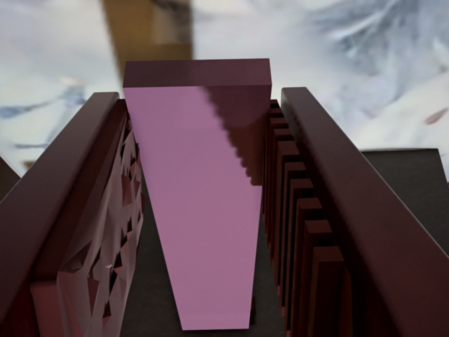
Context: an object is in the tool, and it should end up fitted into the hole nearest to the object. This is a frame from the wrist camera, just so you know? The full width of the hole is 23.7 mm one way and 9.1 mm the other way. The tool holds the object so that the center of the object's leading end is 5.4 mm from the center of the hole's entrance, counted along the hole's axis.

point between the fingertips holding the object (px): [202, 158]

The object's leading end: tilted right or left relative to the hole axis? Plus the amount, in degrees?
1° right
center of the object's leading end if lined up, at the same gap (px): [218, 307]

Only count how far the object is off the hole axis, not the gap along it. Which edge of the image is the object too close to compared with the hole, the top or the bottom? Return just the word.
bottom

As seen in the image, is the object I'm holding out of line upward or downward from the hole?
downward

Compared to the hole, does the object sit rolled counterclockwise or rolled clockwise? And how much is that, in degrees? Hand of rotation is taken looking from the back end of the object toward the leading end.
1° clockwise
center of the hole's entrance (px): [218, 311]

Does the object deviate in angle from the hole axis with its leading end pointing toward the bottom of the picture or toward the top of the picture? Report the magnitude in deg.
7° down

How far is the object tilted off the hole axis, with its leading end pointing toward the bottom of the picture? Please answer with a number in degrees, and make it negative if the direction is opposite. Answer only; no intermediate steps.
+7
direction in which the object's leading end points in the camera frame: [0.01, 0.57, 0.82]
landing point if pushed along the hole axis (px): [215, 324]
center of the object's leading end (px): [215, 320]
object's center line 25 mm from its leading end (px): [213, 289]
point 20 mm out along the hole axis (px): [217, 295]
